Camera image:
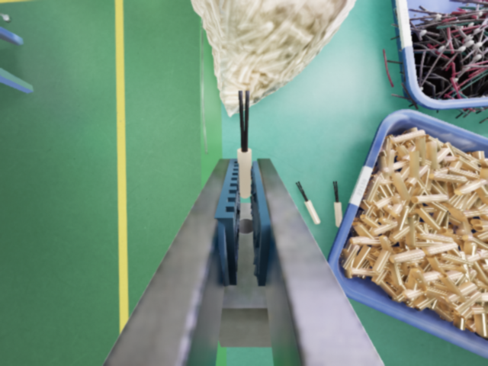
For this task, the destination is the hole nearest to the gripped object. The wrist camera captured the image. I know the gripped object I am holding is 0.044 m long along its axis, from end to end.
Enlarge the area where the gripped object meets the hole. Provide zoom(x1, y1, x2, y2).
zoom(200, 130, 340, 270)
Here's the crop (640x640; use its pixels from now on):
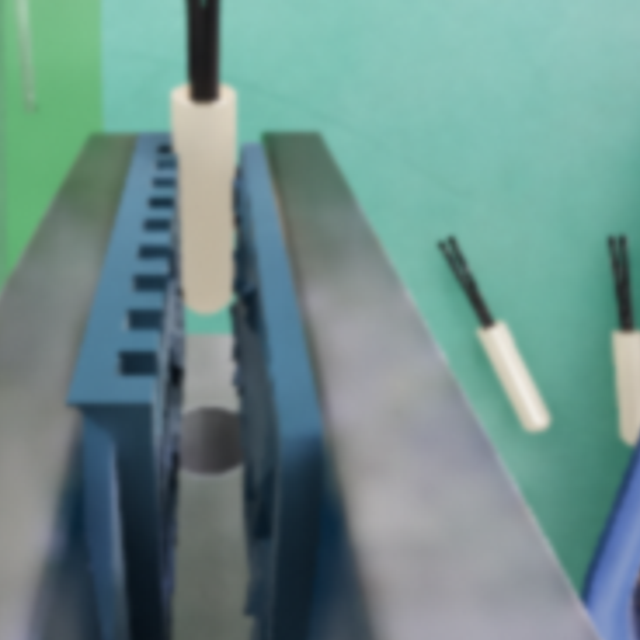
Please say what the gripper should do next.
Shift the gripped object 2.9 mm away from the camera. Then push it straight in.
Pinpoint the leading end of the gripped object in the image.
(205, 303)
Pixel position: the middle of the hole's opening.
(209, 439)
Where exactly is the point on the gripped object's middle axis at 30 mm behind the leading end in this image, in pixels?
(203, 13)
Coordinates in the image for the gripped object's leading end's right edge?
(232, 302)
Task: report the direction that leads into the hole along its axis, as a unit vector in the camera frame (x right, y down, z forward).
[0.03, 0.85, 0.52]
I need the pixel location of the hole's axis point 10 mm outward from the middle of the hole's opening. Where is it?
(207, 379)
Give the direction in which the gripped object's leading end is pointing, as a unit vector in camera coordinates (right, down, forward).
[0.01, 0.85, 0.53]
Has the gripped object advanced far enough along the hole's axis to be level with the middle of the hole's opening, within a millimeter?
no
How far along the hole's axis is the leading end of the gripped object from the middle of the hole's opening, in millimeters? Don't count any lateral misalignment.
23.2 mm
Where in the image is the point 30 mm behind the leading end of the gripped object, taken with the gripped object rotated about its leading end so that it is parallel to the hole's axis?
(195, 11)
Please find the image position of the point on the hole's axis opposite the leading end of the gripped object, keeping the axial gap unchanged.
(204, 287)
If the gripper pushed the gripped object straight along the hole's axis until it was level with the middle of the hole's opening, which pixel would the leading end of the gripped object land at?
(211, 456)
